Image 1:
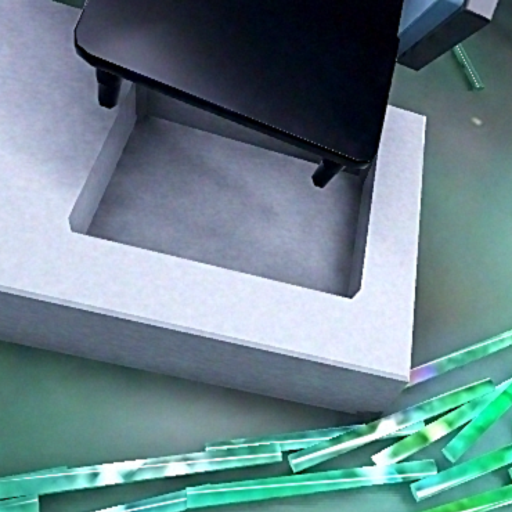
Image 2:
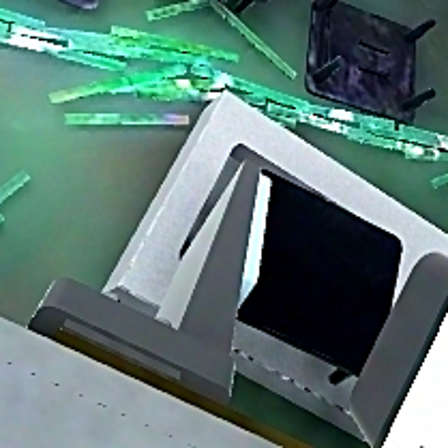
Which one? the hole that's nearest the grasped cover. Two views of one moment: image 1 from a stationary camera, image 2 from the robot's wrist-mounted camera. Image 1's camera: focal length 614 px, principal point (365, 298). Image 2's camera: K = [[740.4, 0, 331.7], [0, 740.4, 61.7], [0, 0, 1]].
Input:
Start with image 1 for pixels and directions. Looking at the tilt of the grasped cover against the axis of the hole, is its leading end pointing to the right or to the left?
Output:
left

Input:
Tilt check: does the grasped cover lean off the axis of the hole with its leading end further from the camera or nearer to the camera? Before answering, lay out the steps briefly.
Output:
If it were straight, the grasped cover would be seen about 51° from end-on
It's seen about 38° from end-on
Its rear end leans 51 - 38 = 13° nearer to the camera, so its leading end points further from the camera
Answer: further

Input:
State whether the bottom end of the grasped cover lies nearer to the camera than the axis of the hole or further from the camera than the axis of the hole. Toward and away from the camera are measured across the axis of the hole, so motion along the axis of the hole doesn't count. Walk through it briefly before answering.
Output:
Image 1: leading end at (240, 75), hole at (243, 178)
Image 2: leading end at (284, 296), hole at (278, 239)
Let g be the gap along the axis, d the offset away from image 1's camera, and s the offset to the right in image 1
s ≈ -3.2 mm
In image 1 it looks 17.4 mm out along the axis: 0.67 g + 0.74 d + 0.02 s = 17.4
In image 2 it looks -4.1 mm out along the axis: 0.49 g - 0.62 d - 0.61 s = -4.1
Solving: g = 8.2 mm, d = 16.2 mm
Answer: further
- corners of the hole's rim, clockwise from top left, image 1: (139, 69), (379, 140), (359, 302), (62, 229)
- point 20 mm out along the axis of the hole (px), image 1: (259, 87)
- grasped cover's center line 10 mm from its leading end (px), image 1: (254, 38)
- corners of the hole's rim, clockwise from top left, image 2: (236, 139), (366, 221), (322, 345), (174, 260)
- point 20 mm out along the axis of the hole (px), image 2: (313, 223)
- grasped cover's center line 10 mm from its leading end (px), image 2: (300, 279)
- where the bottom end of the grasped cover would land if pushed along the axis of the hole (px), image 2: (270, 300)
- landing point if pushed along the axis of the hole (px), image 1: (235, 111)

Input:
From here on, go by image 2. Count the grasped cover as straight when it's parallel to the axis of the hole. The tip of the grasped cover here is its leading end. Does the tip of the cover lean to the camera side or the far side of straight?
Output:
It leans to the camera side, by 3°.

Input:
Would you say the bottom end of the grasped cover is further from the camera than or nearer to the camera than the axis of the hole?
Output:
nearer

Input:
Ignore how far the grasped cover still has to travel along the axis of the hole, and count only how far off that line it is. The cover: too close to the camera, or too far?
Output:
Too close
